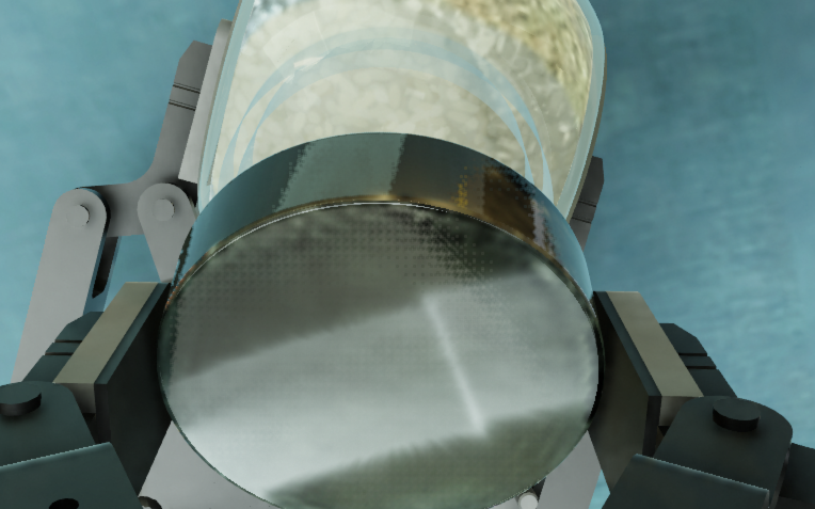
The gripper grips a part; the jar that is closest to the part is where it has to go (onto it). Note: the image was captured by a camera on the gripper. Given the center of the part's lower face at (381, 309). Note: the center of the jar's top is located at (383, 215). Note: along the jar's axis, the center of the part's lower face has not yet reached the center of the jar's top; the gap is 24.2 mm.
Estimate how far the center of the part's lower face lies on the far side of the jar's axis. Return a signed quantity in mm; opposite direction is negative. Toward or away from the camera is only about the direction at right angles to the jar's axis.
5.6

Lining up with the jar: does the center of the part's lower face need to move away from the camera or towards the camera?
Towards

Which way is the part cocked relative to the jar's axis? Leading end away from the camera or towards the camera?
Towards

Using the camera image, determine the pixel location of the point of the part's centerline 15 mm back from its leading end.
(379, 375)

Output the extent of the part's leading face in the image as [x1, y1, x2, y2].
[177, 129, 588, 450]

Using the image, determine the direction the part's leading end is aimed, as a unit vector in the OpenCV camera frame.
[0.03, -0.58, 0.81]

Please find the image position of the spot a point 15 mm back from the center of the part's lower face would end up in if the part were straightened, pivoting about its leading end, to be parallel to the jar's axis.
(377, 359)

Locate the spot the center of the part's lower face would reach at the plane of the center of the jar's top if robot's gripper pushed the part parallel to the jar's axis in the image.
(386, 244)

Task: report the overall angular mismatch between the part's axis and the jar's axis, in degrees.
11°
